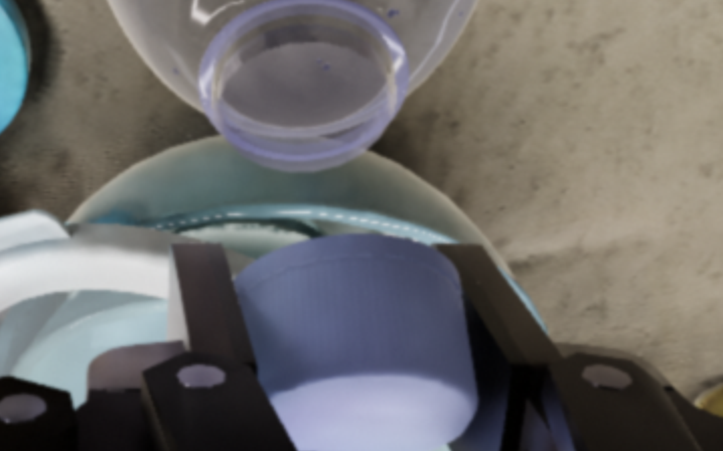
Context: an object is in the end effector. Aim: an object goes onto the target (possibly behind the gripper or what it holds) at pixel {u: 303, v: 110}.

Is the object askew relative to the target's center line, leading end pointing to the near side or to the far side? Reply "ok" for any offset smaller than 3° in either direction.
Near side
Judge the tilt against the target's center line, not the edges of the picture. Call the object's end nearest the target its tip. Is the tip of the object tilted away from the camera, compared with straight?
No
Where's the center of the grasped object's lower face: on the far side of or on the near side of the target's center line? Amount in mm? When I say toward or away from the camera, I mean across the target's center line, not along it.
5.9 mm to the far side
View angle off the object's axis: 61°
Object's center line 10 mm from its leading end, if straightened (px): [346, 355]
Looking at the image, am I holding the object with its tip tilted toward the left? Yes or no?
Yes
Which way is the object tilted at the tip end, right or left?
Left
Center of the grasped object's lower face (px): [341, 294]
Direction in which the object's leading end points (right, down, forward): [-0.02, -0.85, 0.53]
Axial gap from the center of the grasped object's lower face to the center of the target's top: 29.7 mm
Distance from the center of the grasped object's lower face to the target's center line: 6.6 mm
